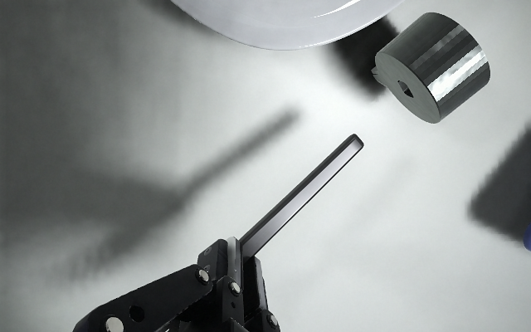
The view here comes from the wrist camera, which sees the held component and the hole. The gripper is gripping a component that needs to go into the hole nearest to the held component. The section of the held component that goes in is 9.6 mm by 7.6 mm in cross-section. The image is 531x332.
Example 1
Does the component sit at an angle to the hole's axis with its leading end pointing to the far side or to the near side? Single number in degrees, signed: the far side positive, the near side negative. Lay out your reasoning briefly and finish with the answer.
If it were straight, the component would be seen about 83° from end-on
It's seen about 74° from end-on
Its tail end leans 83 - 74 = 9° to the near side, so its leading end points to the far side
Answer: 9
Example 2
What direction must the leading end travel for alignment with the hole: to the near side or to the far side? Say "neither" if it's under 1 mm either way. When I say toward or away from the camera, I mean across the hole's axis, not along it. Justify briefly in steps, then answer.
Leading end at (359, 138), hole at (405, 89)
Gap along the axis ≈ 37.6 mm
Pushed straight in, it lands at (415, 93)
Its miss has a component of 4.6 px to the near side
Scale that way ≈ 0.6 px/mm
Offset = 4.6 / 0.6 = 7.7 mm
Answer: far side
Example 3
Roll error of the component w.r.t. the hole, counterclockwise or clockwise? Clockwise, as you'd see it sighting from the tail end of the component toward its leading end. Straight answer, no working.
counterclockwise
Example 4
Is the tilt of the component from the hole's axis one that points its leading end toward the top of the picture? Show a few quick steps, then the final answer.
Leading end at (359, 138)
50 mm back along its center line: (293, 201)
If it were straight, that would be at (289, 195)
The difference has a component of 7.2 px toward the bottom of the picture
At about 1.82 px/mm, that's 7.2 / 1.82 = 4.0 mm
Its tail end leans asin(4.0 / 50) = 5° that way, so its leading end points toward the top of the picture
Answer: yes
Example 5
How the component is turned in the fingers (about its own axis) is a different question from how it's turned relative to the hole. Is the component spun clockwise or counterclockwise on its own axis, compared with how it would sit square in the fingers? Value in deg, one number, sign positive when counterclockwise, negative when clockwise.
9
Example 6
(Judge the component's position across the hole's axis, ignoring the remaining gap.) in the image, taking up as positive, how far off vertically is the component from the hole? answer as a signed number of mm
-5.0 mm
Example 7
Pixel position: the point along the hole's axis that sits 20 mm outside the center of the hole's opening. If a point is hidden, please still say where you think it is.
(376, 112)
